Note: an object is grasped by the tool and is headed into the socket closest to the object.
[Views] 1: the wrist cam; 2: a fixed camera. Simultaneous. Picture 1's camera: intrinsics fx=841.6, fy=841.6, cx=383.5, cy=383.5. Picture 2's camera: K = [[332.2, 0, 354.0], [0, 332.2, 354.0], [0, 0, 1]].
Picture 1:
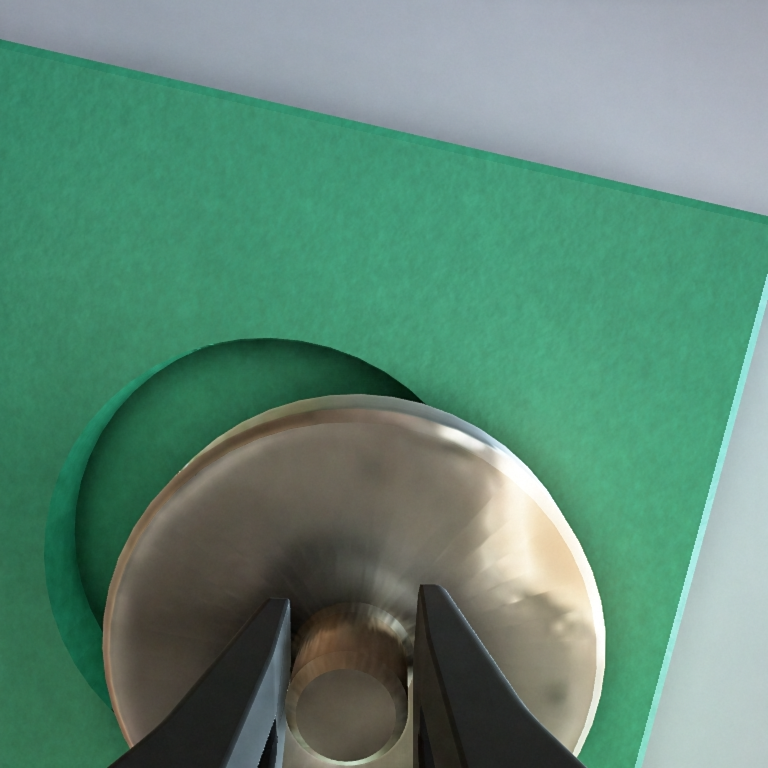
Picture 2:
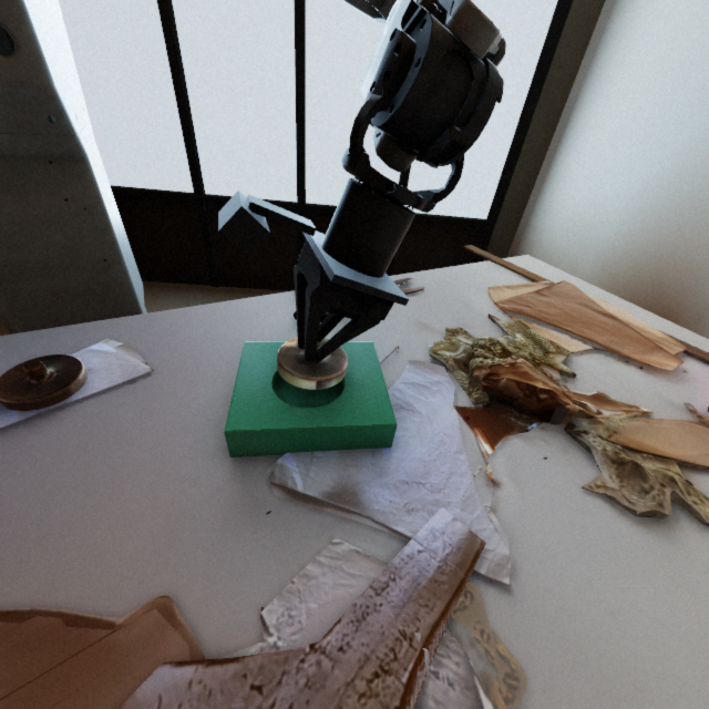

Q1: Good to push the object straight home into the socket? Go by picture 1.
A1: No. Swing the object's back end 4° toward the viewer, pivoting on its leading end. Move the object 15.6 mm to the left and 2.8 mm toward the viewer. Then guide it straight in.
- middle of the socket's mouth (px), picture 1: (267, 561)
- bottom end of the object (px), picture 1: (357, 616)
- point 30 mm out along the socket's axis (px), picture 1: (232, 637)
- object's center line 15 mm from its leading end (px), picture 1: (351, 664)
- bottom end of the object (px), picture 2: (312, 366)
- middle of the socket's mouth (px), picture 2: (308, 380)
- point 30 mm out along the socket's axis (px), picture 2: (309, 357)
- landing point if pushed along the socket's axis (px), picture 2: (312, 370)
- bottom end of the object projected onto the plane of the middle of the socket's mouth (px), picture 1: (358, 604)
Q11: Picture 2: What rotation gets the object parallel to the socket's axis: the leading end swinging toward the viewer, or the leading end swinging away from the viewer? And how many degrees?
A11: 0°
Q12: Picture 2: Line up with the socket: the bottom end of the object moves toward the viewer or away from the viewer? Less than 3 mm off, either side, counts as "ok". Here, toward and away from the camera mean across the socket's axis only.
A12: toward
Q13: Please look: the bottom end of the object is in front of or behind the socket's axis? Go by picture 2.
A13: behind
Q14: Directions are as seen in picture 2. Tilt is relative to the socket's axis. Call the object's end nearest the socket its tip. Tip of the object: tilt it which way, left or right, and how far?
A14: 4° to the right
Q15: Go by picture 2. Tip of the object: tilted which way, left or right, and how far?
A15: 4° to the left
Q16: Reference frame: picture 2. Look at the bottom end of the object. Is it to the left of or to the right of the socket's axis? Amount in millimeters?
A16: 3.0 mm right
